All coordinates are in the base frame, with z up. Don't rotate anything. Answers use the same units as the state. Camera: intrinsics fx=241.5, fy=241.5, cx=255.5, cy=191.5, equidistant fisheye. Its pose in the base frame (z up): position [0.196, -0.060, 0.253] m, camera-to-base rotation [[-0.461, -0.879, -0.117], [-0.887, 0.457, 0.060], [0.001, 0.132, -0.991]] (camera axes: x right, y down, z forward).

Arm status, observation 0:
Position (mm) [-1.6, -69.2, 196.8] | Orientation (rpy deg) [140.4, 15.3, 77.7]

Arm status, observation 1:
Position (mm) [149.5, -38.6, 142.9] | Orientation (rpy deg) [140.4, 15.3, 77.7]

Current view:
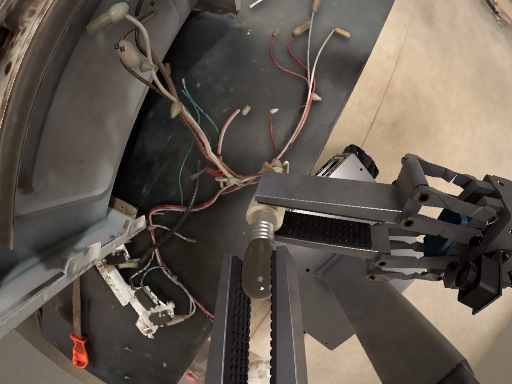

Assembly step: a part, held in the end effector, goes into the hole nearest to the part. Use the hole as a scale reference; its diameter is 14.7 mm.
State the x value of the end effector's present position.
149.5 mm
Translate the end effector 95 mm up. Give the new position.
[149.5, -38.6, 237.9]
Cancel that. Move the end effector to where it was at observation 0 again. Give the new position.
[-1.6, -69.2, 196.8]
